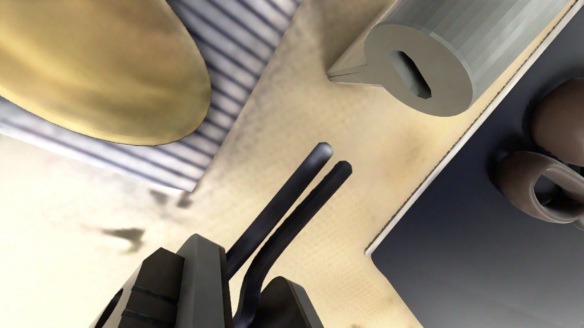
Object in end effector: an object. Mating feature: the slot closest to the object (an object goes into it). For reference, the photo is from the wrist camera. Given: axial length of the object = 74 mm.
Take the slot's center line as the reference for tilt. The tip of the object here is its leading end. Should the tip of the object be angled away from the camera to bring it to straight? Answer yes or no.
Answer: no
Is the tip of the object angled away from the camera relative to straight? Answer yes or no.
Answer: yes
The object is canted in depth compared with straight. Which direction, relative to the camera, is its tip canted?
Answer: Away from the camera
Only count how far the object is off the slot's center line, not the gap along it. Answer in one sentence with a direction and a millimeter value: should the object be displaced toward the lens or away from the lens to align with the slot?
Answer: It should be displaced 2.3 mm toward the lens.
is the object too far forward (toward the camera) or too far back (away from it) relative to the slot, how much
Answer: too far back, 2.3 mm
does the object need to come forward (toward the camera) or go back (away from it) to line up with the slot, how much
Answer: forward, 2.3 mm
